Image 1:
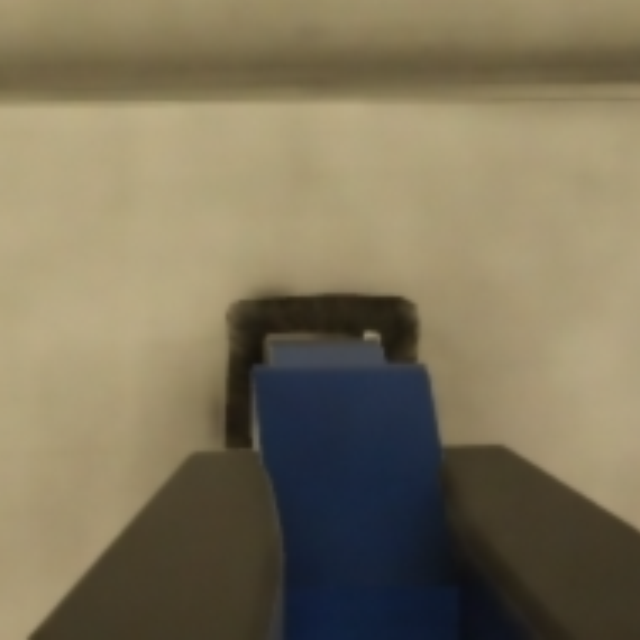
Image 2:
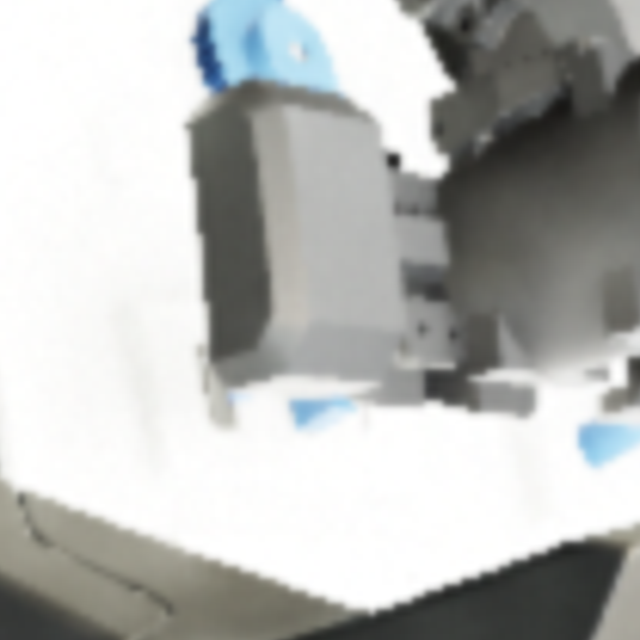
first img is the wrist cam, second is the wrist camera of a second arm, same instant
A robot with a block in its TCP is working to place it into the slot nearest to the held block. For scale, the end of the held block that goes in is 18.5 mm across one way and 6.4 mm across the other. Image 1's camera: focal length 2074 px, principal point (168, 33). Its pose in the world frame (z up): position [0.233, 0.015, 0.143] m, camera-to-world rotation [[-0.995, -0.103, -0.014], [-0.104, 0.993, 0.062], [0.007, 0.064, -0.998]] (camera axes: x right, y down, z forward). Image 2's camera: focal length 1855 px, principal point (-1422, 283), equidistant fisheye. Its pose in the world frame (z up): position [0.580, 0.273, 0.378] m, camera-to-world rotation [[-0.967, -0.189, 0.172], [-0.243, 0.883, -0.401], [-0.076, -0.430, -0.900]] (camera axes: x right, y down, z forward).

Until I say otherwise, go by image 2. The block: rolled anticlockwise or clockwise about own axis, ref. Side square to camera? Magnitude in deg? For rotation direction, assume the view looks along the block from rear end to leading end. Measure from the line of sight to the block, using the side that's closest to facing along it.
Hard to tell from this view: somewhere between 26.0° clockwise and 9.0° anticlockwise. A closer look or another angle would help.
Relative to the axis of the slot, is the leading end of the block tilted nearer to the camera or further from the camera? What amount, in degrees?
Further, 1.7°
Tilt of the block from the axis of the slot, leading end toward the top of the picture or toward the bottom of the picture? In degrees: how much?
Up, 3.2°
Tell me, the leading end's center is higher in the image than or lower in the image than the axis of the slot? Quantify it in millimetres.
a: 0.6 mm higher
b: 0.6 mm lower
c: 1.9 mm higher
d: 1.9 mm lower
c
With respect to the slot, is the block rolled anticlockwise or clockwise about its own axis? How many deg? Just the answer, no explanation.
Anticlockwise, 0.4°
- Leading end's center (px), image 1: (324, 490)
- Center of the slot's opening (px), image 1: (322, 484)
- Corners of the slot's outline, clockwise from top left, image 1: (262, 332), (381, 331), (382, 634), (264, 636)
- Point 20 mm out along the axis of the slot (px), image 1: (353, 589)
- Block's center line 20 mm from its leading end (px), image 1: (356, 629)
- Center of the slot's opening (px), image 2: (217, 387)
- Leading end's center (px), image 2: (232, 369)
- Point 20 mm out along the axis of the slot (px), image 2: (262, 356)
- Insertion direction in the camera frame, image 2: [0.08, 0.43, 0.90]
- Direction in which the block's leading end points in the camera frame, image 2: [0.09, 0.37, 0.92]
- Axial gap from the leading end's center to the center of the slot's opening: 7.6 mm
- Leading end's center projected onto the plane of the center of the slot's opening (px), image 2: (215, 380)
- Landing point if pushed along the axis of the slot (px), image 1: (314, 456)
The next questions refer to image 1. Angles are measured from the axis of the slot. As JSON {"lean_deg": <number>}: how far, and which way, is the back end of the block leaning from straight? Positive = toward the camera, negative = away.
{"lean_deg": -3.5}
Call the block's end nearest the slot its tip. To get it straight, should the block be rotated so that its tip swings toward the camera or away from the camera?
Away from the camera
